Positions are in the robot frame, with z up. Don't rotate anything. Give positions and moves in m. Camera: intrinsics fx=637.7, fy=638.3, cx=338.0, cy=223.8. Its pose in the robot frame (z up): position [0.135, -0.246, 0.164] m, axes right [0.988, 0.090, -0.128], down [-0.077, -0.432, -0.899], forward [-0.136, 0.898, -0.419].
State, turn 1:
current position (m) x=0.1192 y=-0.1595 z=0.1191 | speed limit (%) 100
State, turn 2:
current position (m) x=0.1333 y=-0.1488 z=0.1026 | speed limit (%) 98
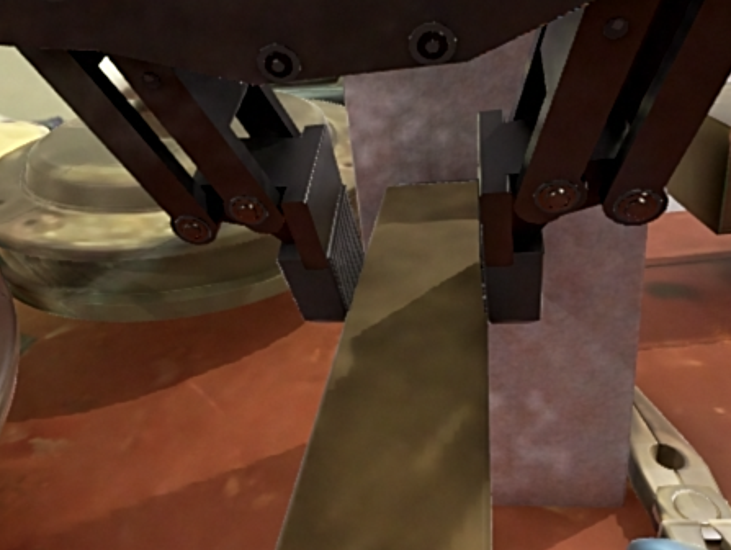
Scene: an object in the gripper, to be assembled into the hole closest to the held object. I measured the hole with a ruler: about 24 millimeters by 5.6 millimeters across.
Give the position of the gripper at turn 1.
x=0.1192 y=-0.1595 z=0.1191
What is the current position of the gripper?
x=0.1333 y=-0.1488 z=0.1026
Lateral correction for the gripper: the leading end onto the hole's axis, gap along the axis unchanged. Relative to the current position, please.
x=0.0031 y=-0.0002 z=-0.0017
